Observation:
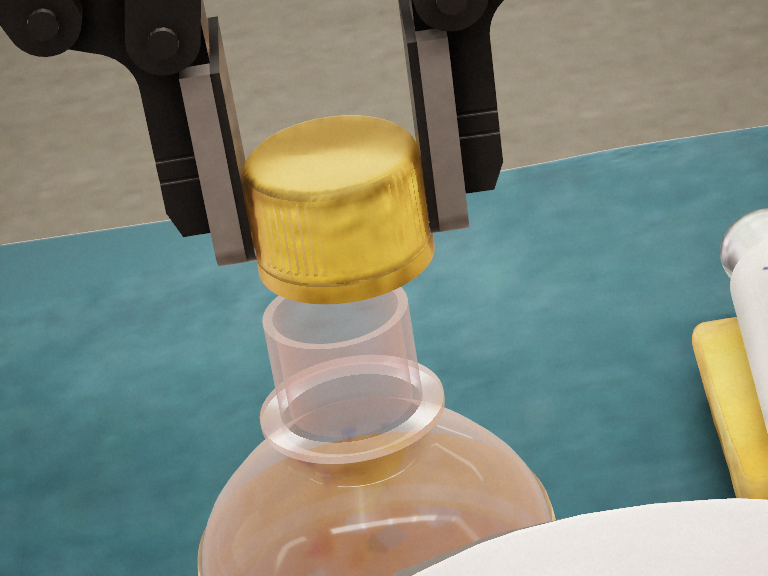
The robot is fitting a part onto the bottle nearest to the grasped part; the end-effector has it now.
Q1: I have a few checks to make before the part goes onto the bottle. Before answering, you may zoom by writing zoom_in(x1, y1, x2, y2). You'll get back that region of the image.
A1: zoom_in(240, 110, 560, 430)
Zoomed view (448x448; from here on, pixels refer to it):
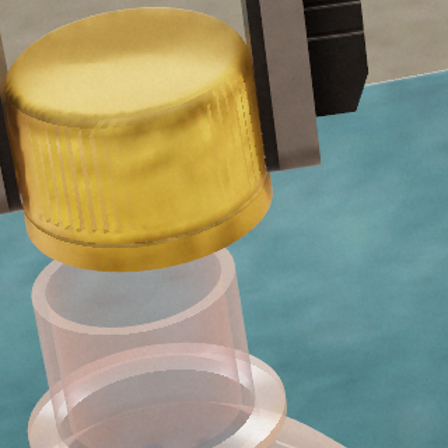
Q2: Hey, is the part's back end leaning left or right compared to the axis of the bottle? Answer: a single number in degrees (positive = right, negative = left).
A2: 0
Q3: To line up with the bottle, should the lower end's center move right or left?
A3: Left
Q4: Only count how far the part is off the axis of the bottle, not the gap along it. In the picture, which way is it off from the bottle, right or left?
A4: right
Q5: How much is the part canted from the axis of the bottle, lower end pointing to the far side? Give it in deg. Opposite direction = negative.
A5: 1
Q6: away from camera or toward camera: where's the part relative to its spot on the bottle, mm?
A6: away from camera, 4.6 mm
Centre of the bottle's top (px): (133, 279)
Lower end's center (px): (149, 205)
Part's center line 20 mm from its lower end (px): (124, 62)
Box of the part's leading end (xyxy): [26, 143, 272, 272]
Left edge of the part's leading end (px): (26, 226)
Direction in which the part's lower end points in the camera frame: [0.14, 0.85, 0.51]
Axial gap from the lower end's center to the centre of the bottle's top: 7.3 mm
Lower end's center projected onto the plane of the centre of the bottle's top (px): (157, 257)
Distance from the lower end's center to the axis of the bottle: 5.7 mm
